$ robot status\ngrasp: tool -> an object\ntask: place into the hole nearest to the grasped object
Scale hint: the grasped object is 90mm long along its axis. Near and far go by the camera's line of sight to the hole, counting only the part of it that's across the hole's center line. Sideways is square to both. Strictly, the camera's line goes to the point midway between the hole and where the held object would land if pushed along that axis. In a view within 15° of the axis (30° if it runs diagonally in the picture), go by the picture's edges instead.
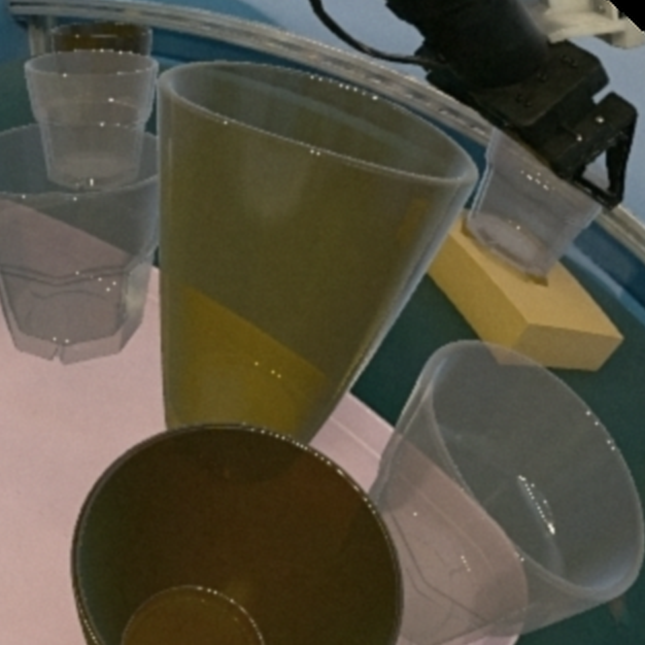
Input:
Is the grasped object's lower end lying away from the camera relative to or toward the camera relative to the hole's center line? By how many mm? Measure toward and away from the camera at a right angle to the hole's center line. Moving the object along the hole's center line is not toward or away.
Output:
Can't tell exactly from this view: somewhere between 5.0 mm toward and 15.0 mm away. I'd look again from closer, or from another side.
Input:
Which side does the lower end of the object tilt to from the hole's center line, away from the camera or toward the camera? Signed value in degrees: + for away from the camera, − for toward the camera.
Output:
-1
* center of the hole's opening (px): [505, 251]
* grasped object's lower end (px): [506, 245]
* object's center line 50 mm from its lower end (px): [536, 190]
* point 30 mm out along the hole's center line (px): [523, 218]
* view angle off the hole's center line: 71 degrees
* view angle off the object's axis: 72 degrees
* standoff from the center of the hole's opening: 2.6 mm
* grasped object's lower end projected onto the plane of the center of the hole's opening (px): [504, 248]
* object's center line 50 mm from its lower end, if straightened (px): [536, 190]
